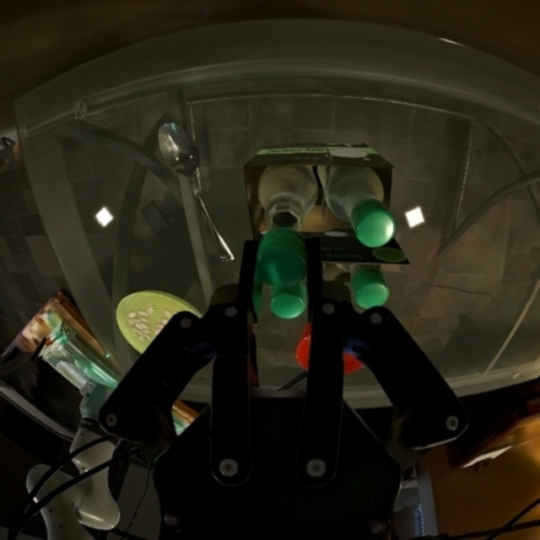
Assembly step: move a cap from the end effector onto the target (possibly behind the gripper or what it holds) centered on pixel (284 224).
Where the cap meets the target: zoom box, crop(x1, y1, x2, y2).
crop(230, 180, 330, 280)
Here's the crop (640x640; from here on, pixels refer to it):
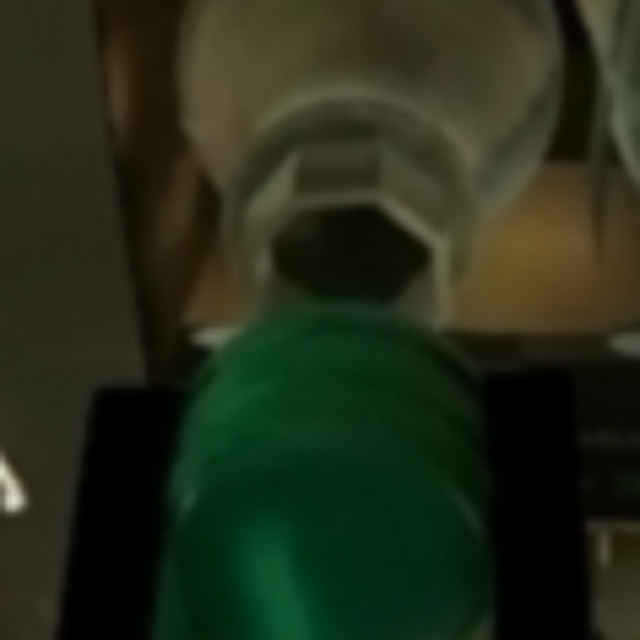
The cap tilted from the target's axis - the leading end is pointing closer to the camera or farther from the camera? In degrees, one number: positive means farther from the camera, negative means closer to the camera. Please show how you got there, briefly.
If it were straight, the cap would be seen about 29° from end-on
It's seen about 33° from end-on
Its back end leans 33 - 29 = 4° farther from the camera, so its leading end points closer to the camera
Final answer: -4
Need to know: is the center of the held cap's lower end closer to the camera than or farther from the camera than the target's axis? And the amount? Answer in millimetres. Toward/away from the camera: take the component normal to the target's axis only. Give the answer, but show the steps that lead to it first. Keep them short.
Leading end at (341, 436), target at (347, 287)
Gap along the axis ≈ 25.2 mm
Pushed straight on, it lands at (351, 304)
Its miss has a component of 16.1 px farther from the camera
Scale that way ≈ 9.84 px/mm
Offset = 16.1 / 9.84 = 1.6 mm
Final answer: farther, 1.6 mm
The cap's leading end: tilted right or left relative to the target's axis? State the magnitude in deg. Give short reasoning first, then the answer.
Leading end at (341, 436)
10 mm back along its center line: (337, 509)
If it were straight, that would be at (336, 501)
The difference has a component of 1.4 px right
At about 13.44 px/mm, that's 1.4 / 13.44 = 0.1 mm
Its back end leans asin(0.1 / 10) = 1° that way, so its leading end points left
Final answer: left, 1°
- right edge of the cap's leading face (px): (500, 449)
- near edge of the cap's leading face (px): (352, 297)
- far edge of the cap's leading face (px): (330, 562)
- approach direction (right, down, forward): [0.08, -0.55, 0.83]
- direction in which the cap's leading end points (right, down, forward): [0.07, -0.61, 0.79]
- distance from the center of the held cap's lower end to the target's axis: 1.7 mm
